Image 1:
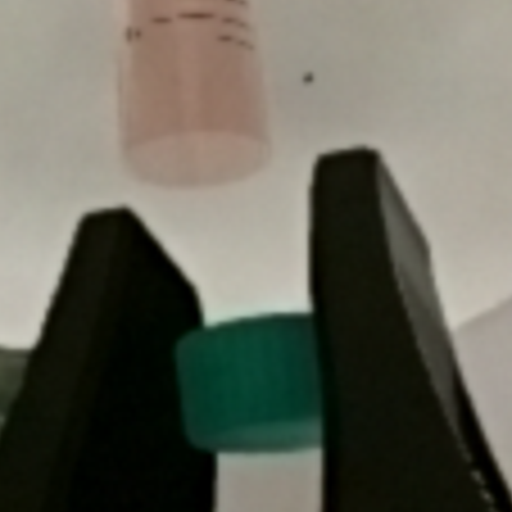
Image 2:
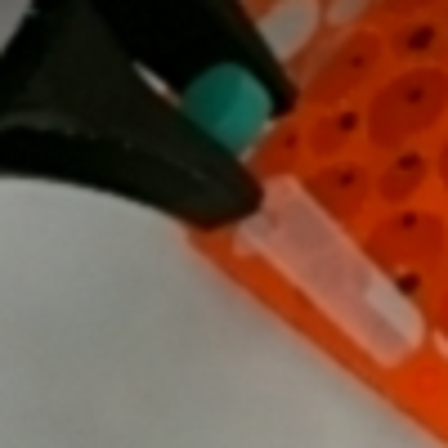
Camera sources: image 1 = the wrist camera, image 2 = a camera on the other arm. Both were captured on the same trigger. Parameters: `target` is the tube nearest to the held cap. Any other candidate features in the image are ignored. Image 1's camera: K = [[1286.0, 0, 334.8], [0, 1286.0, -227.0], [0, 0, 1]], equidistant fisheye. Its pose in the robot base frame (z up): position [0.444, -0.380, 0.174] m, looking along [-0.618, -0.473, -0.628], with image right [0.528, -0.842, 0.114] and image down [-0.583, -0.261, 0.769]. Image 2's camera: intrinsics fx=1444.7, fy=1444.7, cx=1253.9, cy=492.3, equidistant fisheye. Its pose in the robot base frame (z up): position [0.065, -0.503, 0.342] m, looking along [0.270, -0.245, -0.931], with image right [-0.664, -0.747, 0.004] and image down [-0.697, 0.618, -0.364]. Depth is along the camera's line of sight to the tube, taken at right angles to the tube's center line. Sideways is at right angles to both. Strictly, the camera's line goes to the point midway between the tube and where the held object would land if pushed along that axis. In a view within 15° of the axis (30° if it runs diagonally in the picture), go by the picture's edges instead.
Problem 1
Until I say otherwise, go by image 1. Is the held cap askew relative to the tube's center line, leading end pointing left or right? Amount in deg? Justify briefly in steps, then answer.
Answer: Leading end at (276, 340)
10 mm back along its center line: (285, 431)
If it were straight, that would be at (285, 431)
The difference has a component of 0.1 px right
At about 9.88 px/mm, that's 0.1 / 9.88 = 0.0 mm
Its rear end leans asin(0.0 / 10) = 0° that way
Answer: 0°
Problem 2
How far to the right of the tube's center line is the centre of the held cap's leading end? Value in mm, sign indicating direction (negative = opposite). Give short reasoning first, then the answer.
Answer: Leading end at (276, 340), tube at (196, 163)
Gap along the axis ≈ 21.4 mm
Pushed straight on, it lands at (257, 156)
Its miss has a component of 61.3 px right
Scale that way ≈ 8.99 px/mm
Offset = 61.3 / 8.99 = 6.8 mm
Answer: 6.8
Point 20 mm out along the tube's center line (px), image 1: (210, 334)
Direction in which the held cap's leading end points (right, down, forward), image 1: [-0.12, -0.76, 0.64]
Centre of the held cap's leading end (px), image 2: (233, 128)
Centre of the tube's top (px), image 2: (268, 206)
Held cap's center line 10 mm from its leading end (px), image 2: (208, 101)
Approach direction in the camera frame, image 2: [0.00, 0.36, 0.93]
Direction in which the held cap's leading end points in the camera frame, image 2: [0.02, 0.37, 0.93]
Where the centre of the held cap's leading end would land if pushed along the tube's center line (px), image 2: (282, 180)
